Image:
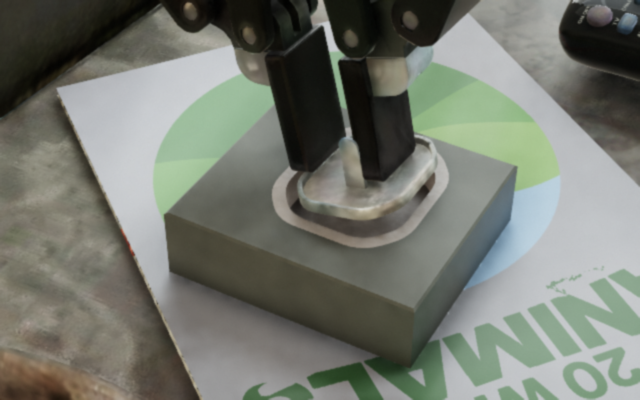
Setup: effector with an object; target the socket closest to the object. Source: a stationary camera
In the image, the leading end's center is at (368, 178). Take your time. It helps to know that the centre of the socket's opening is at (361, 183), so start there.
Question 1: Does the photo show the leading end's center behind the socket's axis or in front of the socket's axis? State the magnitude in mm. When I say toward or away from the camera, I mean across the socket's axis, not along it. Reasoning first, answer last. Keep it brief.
Leading end at (368, 178), socket at (361, 183)
Gap along the axis ≈ 4.5 mm
Pushed straight in, it lands at (368, 190)
Its miss has a component of 6.6 px toward the viewer
Scale that way ≈ 2.27 px/mm
Offset = 6.6 / 2.27 = 2.9 mm
=> in front, 2.9 mm
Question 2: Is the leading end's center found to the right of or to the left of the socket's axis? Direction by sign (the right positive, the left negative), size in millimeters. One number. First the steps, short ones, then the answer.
Leading end at (368, 178), socket at (361, 183)
Gap along the axis ≈ 4.5 mm
Pushed straight in, it lands at (368, 190)
Its miss has a component of 7.5 px to the right
Scale that way ≈ 3.54 px/mm
Offset = 7.5 / 3.54 = 2.1 mm
=> +2.1
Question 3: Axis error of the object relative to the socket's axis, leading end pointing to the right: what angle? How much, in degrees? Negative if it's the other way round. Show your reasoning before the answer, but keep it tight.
Leading end at (368, 178)
10 mm back along its center line: (363, 148)
If it were straight, that would be at (369, 150)
The difference has a component of 6.9 px to the left
At about 3.64 px/mm, that's 6.9 / 3.64 = 1.9 mm
Its top leans asin(1.9 / 10) = 11° that way, so its leading end points to the right
=> +11
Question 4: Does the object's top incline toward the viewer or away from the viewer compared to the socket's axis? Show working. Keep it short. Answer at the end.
If it were straight, the object would be seen about 51° from end-on
It's seen about 58° from end-on
Its top leans 58 - 51 = 7° away from the viewer, so its leading end points toward the viewer
=> away
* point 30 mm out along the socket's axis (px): (363, 97)
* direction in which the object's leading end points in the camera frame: [0.18, 0.83, 0.53]
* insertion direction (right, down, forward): [0.00, 0.76, 0.65]
